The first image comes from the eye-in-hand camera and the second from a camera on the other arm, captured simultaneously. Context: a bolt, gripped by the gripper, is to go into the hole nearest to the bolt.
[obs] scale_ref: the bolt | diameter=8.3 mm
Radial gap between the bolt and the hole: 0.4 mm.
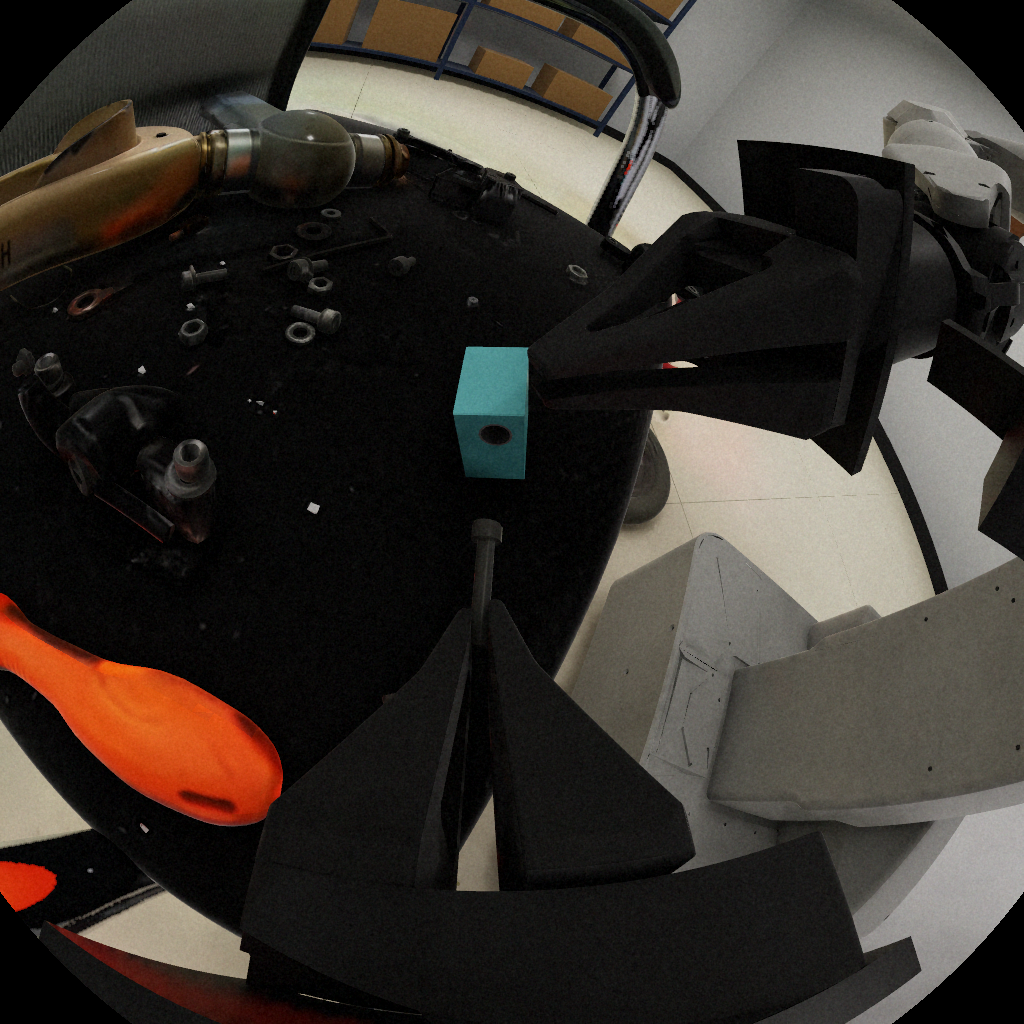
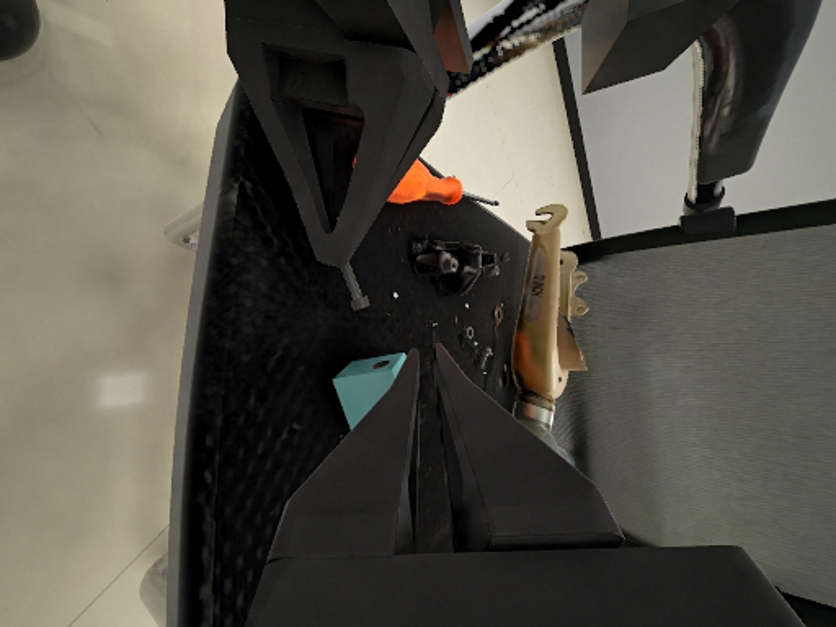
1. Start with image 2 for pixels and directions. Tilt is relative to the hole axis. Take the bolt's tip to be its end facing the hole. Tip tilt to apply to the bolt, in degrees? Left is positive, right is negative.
+4°
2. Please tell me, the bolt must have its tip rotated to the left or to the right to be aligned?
To the left.
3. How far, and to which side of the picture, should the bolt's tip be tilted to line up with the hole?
4° to the left
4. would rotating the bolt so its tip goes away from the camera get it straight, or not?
yes
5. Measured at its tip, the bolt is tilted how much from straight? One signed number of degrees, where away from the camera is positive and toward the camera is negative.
-3°
